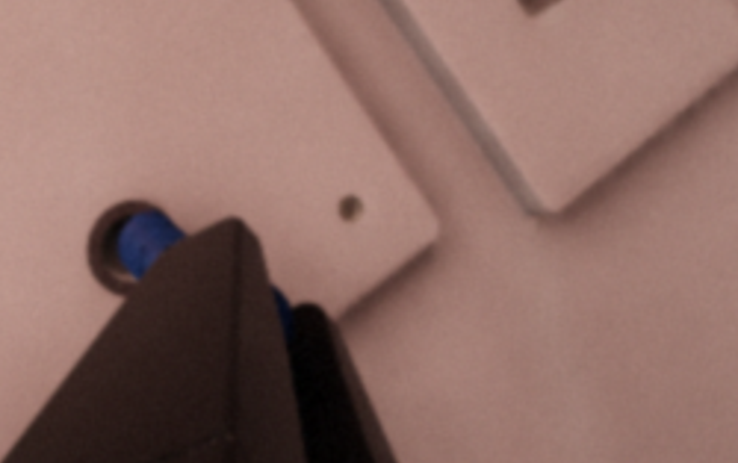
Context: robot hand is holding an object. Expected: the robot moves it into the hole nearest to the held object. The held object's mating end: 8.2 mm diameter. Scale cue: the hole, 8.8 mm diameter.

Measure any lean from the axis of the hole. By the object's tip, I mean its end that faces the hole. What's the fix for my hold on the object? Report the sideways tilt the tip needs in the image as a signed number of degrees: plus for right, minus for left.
19°

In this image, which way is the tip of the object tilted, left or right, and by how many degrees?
Left, 19 degrees

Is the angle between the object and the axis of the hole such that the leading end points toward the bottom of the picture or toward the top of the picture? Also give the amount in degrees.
19 degrees up

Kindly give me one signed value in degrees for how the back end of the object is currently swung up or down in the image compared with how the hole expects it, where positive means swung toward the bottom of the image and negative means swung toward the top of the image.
+19°

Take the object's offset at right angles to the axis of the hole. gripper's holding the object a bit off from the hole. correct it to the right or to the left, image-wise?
to the left

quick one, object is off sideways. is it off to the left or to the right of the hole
to the right

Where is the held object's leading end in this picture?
x=145, y=239

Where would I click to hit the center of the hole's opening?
x=133, y=248

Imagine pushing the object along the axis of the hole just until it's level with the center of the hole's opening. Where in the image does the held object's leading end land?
x=142, y=237
